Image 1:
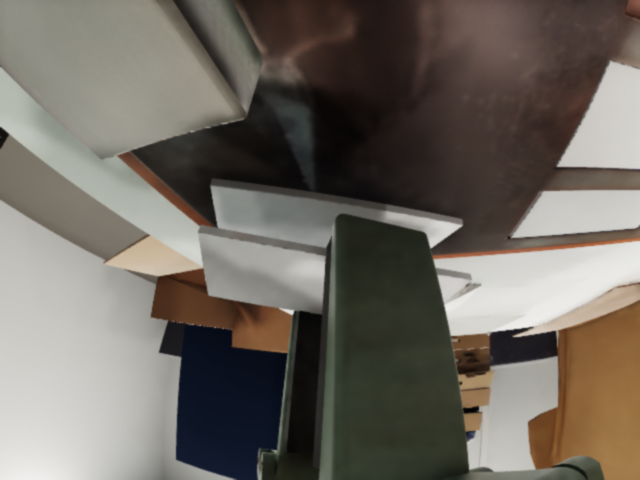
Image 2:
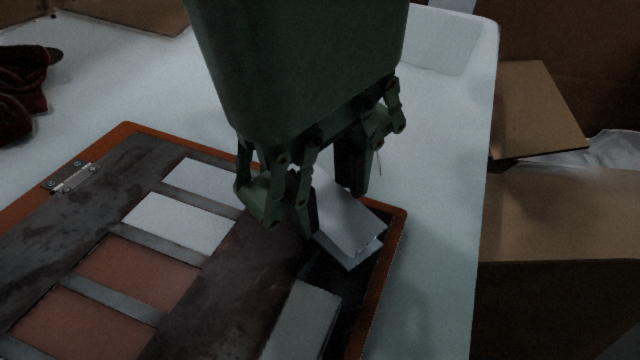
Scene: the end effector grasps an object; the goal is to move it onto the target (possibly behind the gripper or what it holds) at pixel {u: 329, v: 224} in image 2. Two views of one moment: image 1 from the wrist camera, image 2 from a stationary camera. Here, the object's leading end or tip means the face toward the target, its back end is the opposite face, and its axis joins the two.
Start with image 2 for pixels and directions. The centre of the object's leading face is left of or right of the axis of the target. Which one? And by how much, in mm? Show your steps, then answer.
Leading end at (331, 208), target at (329, 224)
Gap along the axis ≈ 17.5 mm
Pushed straight on, it lands at (329, 224)
Its miss has a component of 0.2 px left
Scale that way ≈ 1.36 px/mm
Offset = 0.2 / 1.36 = 0.1 mm
Final answer: left, 0.1 mm
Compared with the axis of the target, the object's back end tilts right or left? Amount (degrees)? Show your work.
Leading end at (331, 208)
10 mm back along its center line: (331, 200)
If it were straight, that would be at (332, 198)
The difference has a component of 1.5 px left
At about 1.45 px/mm, that's 1.5 / 1.45 = 1.0 mm
Its back end leans asin(1.0 / 10) = 6° that way, so its leading end points right
Final answer: left, 6°
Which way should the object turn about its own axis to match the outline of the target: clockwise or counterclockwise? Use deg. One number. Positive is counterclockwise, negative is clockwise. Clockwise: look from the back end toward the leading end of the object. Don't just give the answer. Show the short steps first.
Across its leading end, its midline runs from (312, 223) to (349, 194)
Matched to the target, that would run from (313, 223) to (349, 194)
So it's rolled about 1° clockwise
Final answer: +1
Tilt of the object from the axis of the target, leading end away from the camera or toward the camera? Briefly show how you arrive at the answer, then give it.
If it were straight, the object would be seen about 43° from end-on
It's seen about 32° from end-on
Its back end leans 43 - 32 = 11° toward the camera, so its leading end points away from the camera
Final answer: away
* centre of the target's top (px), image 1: (334, 232)
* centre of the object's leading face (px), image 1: (332, 285)
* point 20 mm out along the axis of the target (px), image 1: (332, 293)
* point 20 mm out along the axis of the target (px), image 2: (332, 205)
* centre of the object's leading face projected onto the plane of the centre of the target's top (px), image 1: (333, 231)
